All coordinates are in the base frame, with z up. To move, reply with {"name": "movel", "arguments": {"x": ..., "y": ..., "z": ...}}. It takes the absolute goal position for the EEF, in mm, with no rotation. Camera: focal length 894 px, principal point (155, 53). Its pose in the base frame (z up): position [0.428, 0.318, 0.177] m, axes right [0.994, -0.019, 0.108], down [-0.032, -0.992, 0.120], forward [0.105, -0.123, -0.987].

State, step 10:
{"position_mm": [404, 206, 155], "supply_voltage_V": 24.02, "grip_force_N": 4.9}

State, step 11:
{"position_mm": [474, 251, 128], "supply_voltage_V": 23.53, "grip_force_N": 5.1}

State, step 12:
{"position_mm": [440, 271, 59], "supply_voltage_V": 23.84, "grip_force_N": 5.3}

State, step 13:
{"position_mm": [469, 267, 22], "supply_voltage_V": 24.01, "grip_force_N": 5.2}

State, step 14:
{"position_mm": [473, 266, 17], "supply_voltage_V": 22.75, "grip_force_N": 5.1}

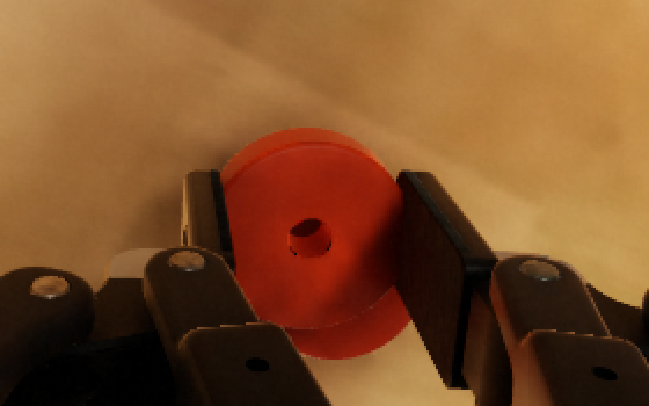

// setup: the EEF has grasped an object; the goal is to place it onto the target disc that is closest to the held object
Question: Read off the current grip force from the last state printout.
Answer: 5.1 N
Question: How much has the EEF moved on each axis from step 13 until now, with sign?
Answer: [4, -1, -5]
